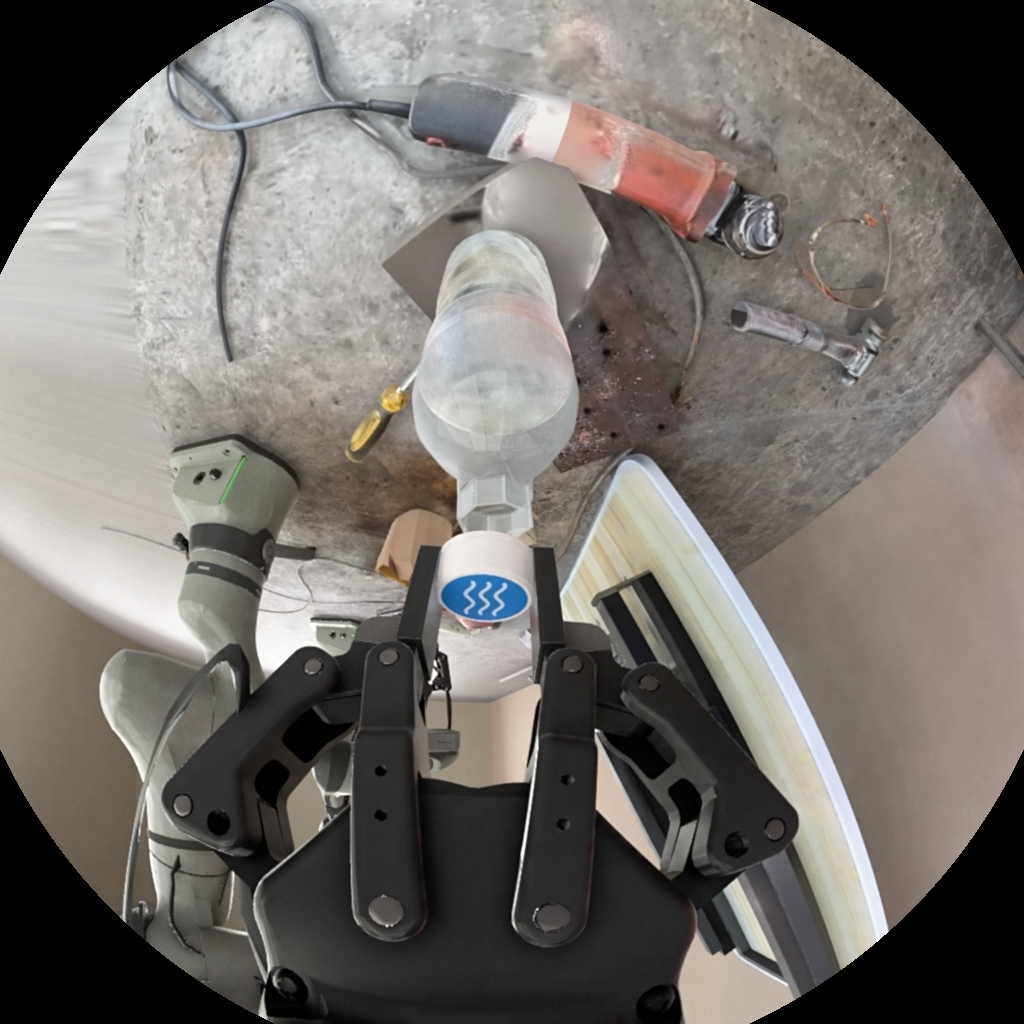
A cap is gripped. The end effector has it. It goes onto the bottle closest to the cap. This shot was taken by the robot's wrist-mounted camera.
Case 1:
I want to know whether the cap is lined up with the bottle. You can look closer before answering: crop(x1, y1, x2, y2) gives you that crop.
crop(410, 470, 590, 650)
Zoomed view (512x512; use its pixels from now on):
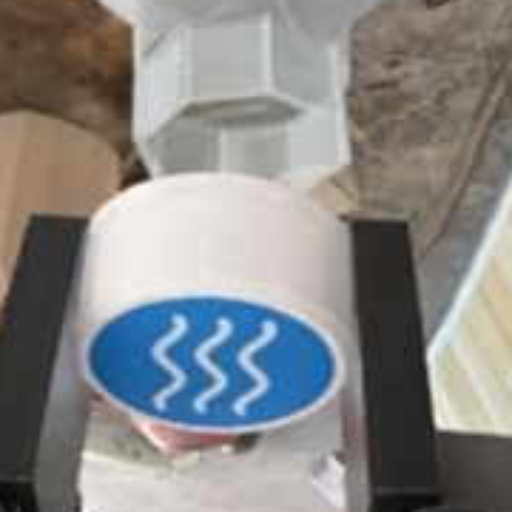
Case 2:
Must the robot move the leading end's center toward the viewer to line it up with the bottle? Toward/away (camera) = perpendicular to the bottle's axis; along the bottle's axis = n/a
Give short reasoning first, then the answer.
Leading end at (218, 265), bottle at (243, 149)
Gap along the axis ≈ 13.0 mm
Pushed straight on, it lands at (218, 168)
Its miss has a component of 18.1 px away from the viewer
Scale that way ≈ 4.33 px/mm
Offset = 18.1 / 4.33 = 4.2 mm
So: yes
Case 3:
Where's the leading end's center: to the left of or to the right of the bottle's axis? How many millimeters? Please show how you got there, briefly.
Leading end at (218, 265), bottle at (243, 149)
Gap along the axis ≈ 13.0 mm
Pushed straight on, it lands at (218, 168)
Its miss has a component of 25.4 px to the left
Scale that way ≈ 8.4 px/mm
Offset = 25.4 / 8.4 = 3.0 mm
So: left, 3.0 mm
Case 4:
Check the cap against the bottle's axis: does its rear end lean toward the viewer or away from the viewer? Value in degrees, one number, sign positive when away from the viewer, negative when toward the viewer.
-12
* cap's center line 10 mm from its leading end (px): (214, 337)
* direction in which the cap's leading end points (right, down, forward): [0.01, -0.70, 0.71]
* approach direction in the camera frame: [-0.04, -0.84, 0.54]
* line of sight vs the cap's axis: 53°
